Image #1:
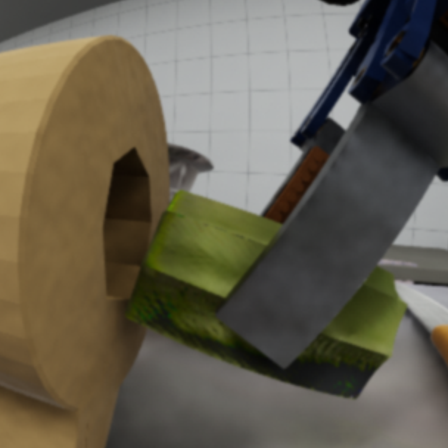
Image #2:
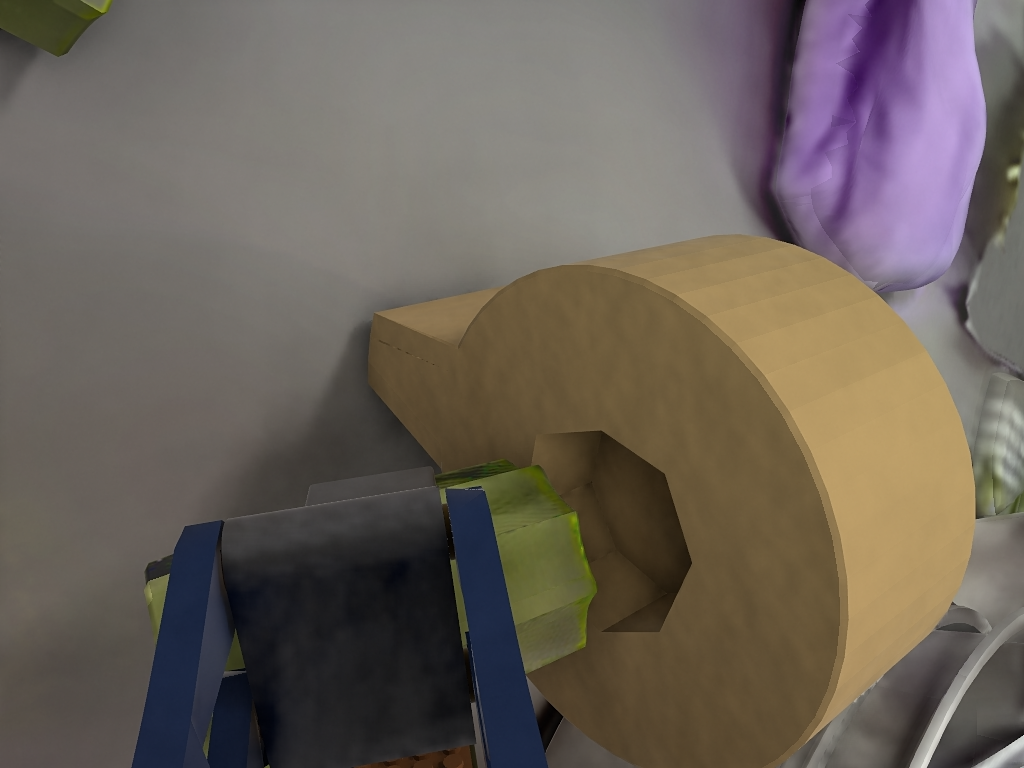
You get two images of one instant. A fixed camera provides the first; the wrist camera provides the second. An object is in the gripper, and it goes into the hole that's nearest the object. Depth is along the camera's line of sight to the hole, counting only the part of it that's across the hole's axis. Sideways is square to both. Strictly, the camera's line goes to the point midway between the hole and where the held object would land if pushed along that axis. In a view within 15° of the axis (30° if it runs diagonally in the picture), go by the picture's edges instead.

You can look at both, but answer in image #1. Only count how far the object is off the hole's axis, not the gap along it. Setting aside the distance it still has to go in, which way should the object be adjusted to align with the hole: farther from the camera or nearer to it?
Nearer
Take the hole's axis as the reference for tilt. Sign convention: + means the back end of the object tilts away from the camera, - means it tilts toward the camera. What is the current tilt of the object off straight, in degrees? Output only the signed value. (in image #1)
+7
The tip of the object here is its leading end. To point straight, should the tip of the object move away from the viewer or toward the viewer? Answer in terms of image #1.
away
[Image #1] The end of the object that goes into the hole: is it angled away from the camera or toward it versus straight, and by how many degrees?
Toward the camera, 7°
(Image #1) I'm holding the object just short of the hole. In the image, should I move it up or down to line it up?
up
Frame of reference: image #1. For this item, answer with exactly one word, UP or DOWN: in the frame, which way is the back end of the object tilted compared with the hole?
DOWN
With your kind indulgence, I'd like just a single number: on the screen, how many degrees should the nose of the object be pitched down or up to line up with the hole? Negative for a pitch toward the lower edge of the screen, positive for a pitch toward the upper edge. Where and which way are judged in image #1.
-16°
